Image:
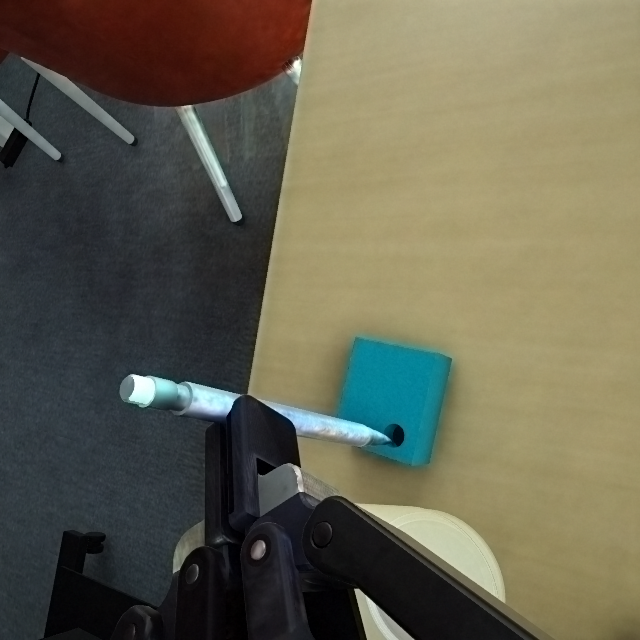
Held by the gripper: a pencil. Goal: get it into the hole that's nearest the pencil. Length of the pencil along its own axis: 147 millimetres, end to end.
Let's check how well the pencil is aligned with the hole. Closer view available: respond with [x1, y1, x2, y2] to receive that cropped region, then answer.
[350, 400, 450, 500]
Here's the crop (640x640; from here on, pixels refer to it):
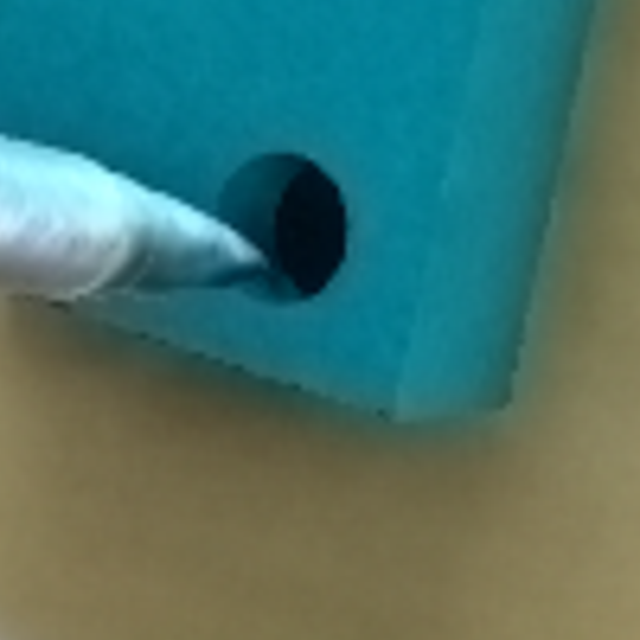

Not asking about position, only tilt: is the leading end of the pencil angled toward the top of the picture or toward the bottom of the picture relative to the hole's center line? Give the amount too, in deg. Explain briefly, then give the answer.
Leading end at (266, 268)
30 mm back along its center line: (71, 223)
If it were straight, that would be at (68, 265)
The difference has a component of 42.3 px toward the top of the picture
At about 16.3 px/mm, that's 42.3 / 16.3 = 2.6 mm
Its tail end leans asin(2.6 / 30) = 5° that way, so its leading end points toward the bottom of the picture
=> down, 5 deg

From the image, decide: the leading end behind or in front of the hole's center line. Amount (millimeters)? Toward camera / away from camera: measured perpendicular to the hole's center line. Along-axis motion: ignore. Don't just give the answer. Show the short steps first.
Leading end at (266, 268), hole at (279, 228)
Gap along the axis ≈ 1.4 mm
Pushed straight in, it lands at (274, 268)
Its miss has a component of 4.6 px away from the viewer
Scale that way ≈ 13.14 px/mm
Offset = 4.6 / 13.14 = 0.4 mm
=> behind, 0.4 mm
